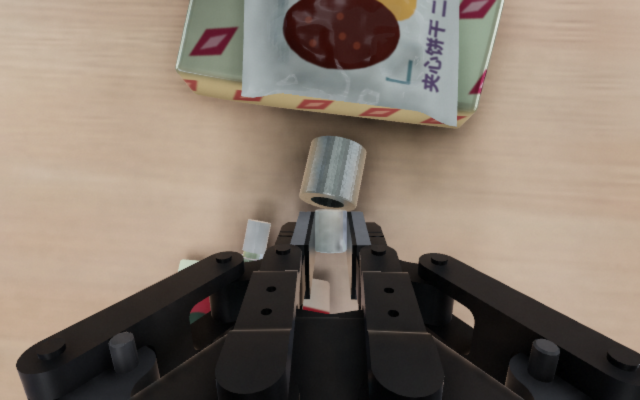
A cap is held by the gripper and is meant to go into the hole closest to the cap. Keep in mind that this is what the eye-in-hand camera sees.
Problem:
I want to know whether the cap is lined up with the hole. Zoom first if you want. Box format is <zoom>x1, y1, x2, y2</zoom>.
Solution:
<zoom>290, 160, 390, 260</zoom>
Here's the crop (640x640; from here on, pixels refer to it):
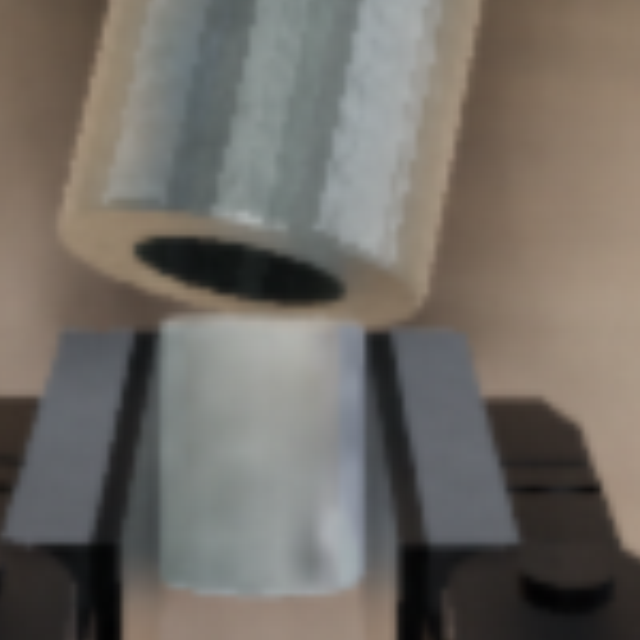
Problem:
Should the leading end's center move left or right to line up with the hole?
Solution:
Left
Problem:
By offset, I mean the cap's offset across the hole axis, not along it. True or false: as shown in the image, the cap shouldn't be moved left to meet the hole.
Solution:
False
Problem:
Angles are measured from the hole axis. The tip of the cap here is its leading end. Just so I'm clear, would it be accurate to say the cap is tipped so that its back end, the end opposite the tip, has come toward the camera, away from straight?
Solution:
No
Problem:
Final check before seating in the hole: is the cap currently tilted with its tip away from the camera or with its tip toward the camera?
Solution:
It is tilted with its tip 15° toward the camera.
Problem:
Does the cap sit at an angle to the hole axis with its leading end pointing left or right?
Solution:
Left
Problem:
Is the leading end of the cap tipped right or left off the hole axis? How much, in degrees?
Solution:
Left, 11 degrees
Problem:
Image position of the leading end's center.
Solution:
(261, 318)
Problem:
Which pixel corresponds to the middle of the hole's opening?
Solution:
(239, 272)
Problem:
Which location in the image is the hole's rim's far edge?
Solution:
(234, 297)
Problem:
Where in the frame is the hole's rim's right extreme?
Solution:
(346, 294)
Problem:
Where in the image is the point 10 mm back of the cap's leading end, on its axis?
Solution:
(260, 460)
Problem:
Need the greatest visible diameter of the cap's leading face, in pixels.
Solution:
207 px
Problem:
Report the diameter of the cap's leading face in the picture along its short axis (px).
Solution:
6 px
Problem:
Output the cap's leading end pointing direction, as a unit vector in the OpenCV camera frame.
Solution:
[0.01, -1.00, 0.00]
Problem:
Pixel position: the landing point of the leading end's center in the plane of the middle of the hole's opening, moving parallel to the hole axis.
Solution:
(270, 272)
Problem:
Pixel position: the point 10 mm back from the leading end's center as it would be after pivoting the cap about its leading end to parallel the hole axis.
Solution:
(233, 456)
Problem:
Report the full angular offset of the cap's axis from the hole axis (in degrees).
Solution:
19 degrees
